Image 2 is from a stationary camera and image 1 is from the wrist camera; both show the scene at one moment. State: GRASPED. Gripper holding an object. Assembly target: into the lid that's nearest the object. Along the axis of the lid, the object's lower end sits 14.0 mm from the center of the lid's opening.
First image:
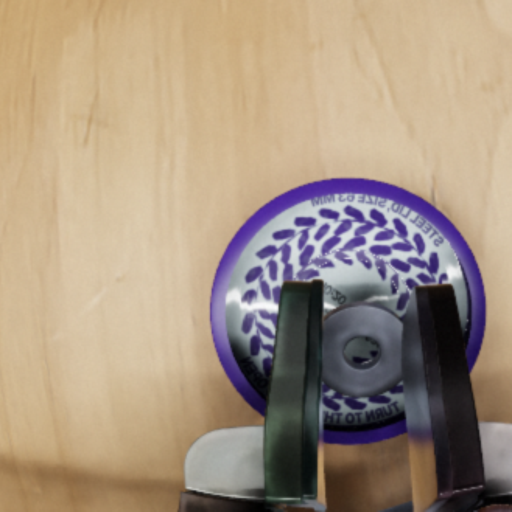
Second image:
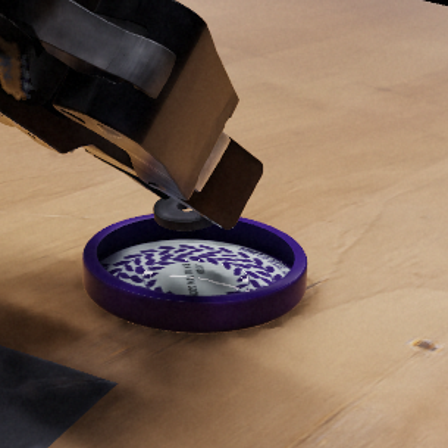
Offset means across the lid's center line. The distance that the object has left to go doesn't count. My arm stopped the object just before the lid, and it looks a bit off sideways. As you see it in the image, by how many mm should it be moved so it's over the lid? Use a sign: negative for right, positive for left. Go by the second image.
-2.4 mm

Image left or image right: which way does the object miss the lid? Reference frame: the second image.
Image left

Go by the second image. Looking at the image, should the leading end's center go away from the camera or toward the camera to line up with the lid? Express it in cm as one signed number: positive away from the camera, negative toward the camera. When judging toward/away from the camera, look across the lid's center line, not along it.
+0.39

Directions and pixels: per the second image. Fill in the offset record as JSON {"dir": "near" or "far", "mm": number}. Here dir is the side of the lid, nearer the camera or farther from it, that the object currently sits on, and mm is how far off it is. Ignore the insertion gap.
{"dir": "near", "mm": 3.9}

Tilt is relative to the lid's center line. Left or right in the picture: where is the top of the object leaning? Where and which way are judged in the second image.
Left

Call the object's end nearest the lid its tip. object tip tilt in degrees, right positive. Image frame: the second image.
8

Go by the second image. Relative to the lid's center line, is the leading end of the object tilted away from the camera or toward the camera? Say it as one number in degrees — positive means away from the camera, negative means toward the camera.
+5

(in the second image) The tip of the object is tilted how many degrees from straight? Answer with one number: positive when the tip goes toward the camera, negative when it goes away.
-5°
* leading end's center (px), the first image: x=361, y=348
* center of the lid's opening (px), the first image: x=350, y=317
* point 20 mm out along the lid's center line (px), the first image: x=358, y=332
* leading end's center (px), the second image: x=190, y=214
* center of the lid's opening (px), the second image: x=197, y=253
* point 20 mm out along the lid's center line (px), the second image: x=199, y=190
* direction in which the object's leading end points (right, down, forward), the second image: [0.01, 0.83, 0.55]
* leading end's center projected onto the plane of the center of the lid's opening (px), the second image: x=188, y=258
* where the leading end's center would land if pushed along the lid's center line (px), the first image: x=355, y=335
